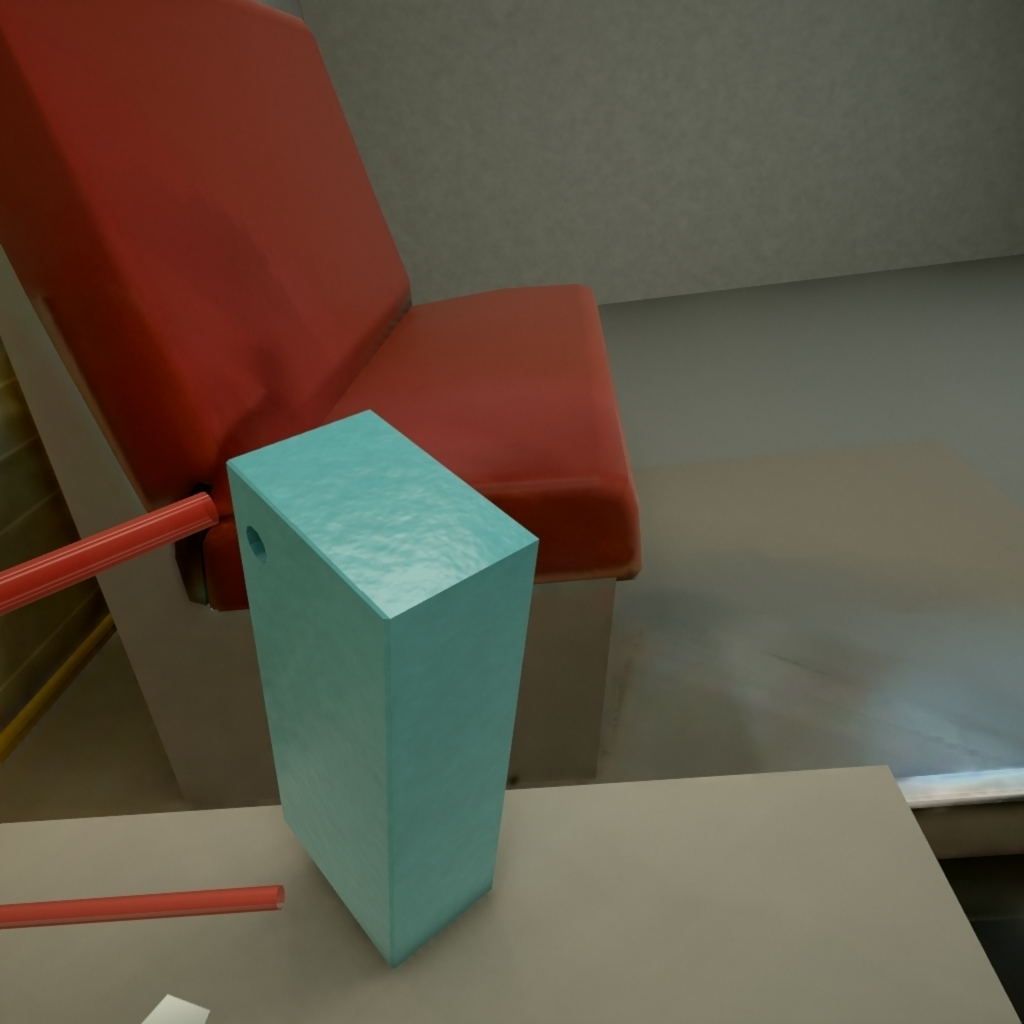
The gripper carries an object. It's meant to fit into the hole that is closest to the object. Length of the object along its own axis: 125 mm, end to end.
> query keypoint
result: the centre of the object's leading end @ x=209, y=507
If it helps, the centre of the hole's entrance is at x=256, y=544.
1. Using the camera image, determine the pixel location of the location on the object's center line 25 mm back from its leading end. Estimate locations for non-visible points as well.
x=43, y=575
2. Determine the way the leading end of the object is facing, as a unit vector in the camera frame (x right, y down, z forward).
[0.72, -0.39, 0.57]
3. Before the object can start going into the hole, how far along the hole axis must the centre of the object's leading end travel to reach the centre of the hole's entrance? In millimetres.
6.0 mm
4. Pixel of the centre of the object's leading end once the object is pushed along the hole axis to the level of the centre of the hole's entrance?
x=245, y=494
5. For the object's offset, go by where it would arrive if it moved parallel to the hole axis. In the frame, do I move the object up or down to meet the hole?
down
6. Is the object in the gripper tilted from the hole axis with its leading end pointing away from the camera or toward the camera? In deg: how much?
Away, 1 deg
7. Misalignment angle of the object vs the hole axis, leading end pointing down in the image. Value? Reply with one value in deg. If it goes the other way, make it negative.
-1
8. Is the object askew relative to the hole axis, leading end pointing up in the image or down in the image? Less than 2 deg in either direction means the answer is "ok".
ok
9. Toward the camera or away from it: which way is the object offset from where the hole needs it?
Toward
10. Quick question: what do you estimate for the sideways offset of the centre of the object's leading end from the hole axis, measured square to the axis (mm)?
9.8 mm
